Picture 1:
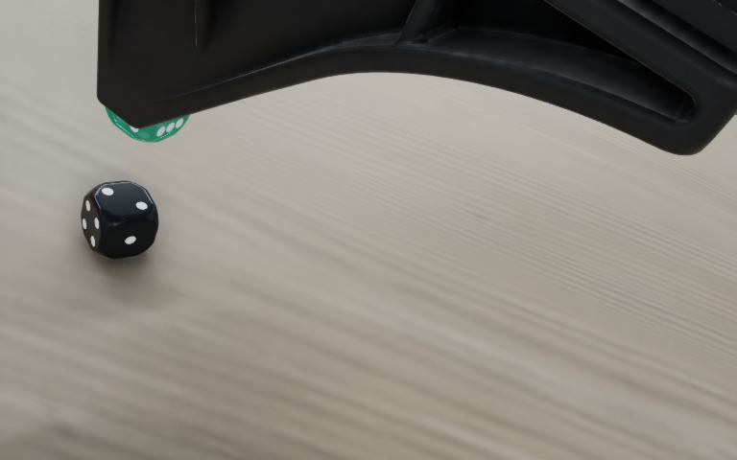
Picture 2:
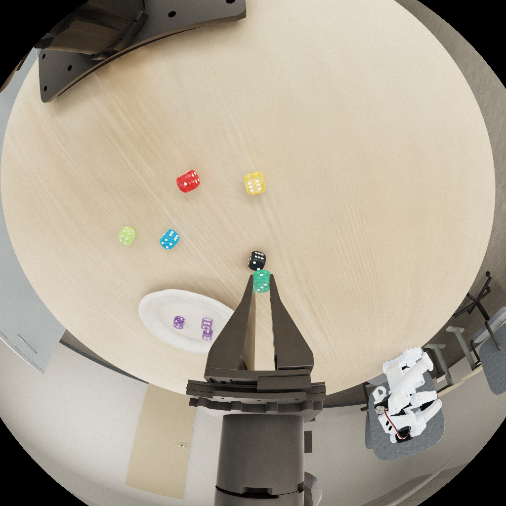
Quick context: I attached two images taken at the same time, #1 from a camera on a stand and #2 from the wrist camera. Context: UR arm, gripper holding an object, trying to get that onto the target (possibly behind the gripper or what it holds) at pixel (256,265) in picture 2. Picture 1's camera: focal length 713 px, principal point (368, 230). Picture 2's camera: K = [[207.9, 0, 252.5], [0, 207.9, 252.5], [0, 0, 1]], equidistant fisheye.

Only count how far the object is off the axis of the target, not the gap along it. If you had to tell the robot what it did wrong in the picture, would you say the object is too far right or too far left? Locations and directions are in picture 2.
I'd say it's too far right.
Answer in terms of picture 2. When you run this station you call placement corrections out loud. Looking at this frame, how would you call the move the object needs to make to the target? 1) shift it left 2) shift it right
1
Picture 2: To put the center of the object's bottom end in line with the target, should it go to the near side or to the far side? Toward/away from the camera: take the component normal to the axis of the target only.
far side
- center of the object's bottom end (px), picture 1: (143, 123)
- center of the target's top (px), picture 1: (124, 198)
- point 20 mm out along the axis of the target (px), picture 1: (140, 131)
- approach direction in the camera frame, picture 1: [-0.38, 0.71, 0.60]
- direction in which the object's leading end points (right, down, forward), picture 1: [-0.38, 0.69, 0.61]
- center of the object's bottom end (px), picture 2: (262, 275)
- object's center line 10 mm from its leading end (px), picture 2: (262, 283)
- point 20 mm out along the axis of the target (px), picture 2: (255, 281)
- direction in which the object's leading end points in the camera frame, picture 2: [0.06, -0.60, 0.79]
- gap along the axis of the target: 17.2 mm
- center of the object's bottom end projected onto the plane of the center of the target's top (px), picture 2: (262, 262)
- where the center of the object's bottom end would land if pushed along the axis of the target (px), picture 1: (130, 180)
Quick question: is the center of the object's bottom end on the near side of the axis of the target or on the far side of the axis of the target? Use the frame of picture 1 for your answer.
far side
